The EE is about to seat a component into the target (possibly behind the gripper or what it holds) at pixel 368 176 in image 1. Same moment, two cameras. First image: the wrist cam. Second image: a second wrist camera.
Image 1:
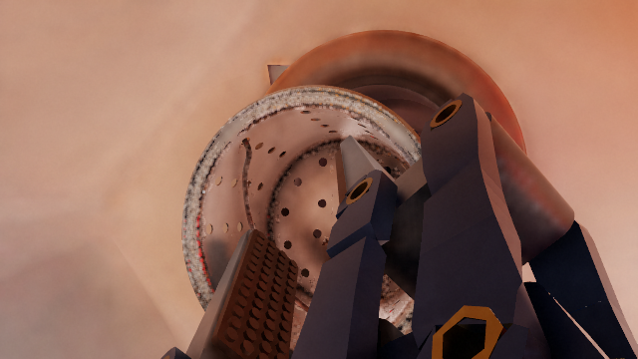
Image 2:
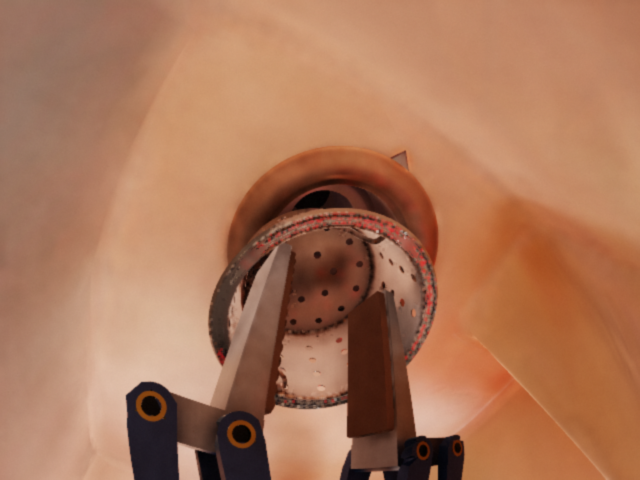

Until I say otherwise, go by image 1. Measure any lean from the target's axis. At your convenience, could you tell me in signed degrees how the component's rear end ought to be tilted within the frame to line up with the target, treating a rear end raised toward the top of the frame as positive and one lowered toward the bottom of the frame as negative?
-6.8°
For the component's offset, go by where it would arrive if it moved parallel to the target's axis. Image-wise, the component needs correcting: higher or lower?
Higher
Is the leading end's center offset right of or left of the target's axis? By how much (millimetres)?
5.4 mm left
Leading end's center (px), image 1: (345,223)
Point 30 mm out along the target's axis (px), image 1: (349,181)
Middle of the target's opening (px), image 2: (340,261)
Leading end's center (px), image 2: (308,277)
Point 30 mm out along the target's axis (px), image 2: (353,292)
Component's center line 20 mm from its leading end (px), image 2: (318,298)
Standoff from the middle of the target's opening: 15.2 mm
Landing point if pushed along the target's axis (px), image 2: (306,262)
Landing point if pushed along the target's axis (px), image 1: (355,217)
